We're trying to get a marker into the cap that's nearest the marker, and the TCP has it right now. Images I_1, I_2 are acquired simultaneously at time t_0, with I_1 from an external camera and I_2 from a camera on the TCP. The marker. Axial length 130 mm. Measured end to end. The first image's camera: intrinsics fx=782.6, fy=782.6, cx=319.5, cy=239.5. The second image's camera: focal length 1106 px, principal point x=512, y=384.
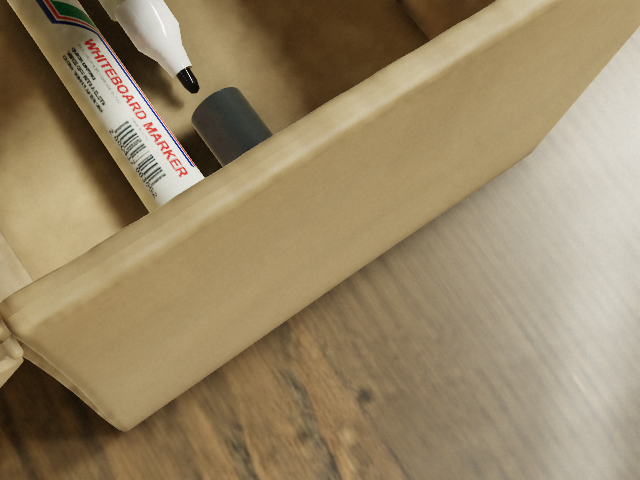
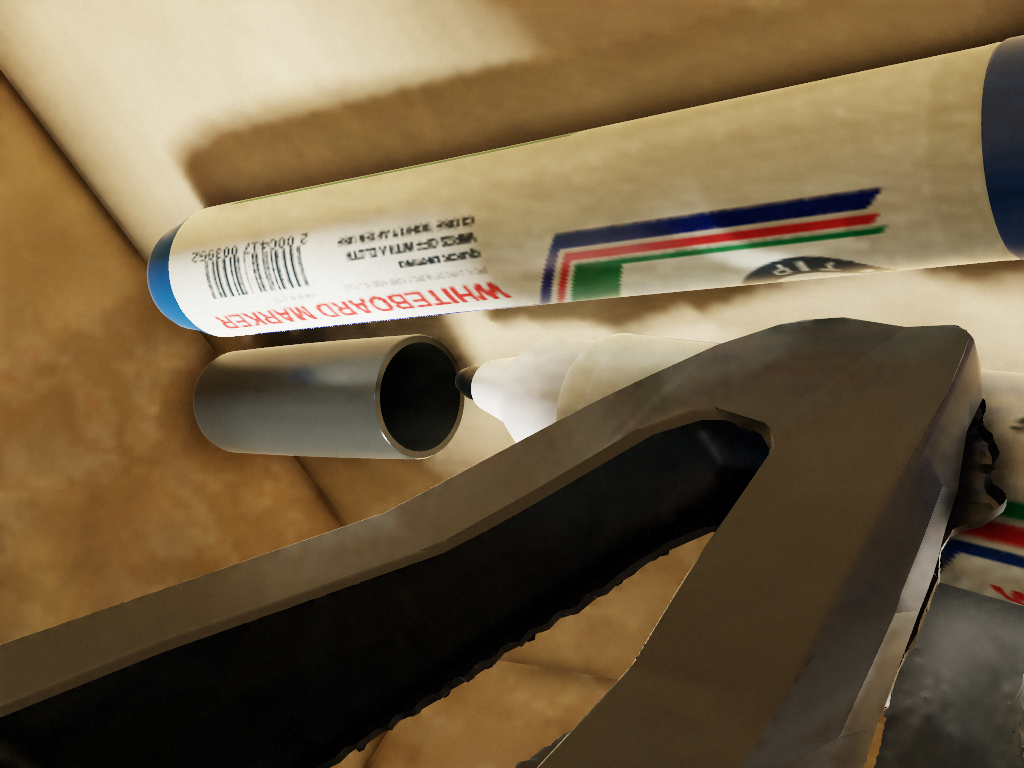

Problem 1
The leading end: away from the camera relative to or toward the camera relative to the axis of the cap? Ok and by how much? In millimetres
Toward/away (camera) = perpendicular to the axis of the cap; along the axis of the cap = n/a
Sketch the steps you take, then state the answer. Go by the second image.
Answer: The second image: leading end at x=461, y=379, cap at x=421, y=396
The first image: leading end at x=197, y=93, cap at x=215, y=107
Let g be the gap along the axis, d the offset away from the second image's camera, and s the offset downward in the second image
s ≈ -1.8 mm
In the second image it looks 4.7 mm out along the axis: 0.7 g + 0.72 d + 0.01 s = 4.7
In the first image it looks 5.6 mm out along the axis: 0.91 g - 0.38 d + 0.15 s = 5.6
Solving: g = 6.5 mm, d = 0.2 mm
=> 0.2 mm away
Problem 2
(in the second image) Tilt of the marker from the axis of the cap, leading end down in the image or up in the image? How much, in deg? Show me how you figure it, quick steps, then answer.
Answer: Leading end at x=461, y=379
20 mm back along its center line: x=567, y=399
If it were straight, that would be at x=597, y=373
The difference has a component of 24.8 px down in the image
At about 9.57 px/mm, that's 24.8 / 9.57 = 2.6 mm
Its tail end leans asin(2.6 / 20) = 7° that way, so its leading end points up in the image
=> 7° up
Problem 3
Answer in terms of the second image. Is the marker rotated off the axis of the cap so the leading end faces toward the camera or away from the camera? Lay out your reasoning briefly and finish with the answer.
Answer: If it were straight, the marker would be seen about 46° from end-on
It's seen about 34° from end-on
Its tail end leans 46 - 34 = 12° toward the camera, so its leading end points away from the camera
=> Away
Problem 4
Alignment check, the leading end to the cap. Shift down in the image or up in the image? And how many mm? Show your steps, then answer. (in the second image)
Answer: Leading end at x=461, y=379, cap at x=421, y=396
Gap along the axis ≈ 6.6 mm
Pushed straight in, it lands at x=422, y=381
Its miss has a component of 14.8 px up in the image
Scale that way ≈ 8.23 px/mm
Offset = 14.8 / 8.23 = 1.8 mm
=> 1.8 mm down
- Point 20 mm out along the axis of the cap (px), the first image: x=172, y=50
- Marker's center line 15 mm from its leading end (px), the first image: x=163, y=44
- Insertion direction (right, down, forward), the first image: [0.58, 0.78, -0.21]
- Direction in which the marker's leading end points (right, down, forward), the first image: [0.57, 0.82, 0.04]
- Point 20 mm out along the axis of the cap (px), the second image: x=548, y=392
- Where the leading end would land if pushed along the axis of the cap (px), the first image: x=211, y=112
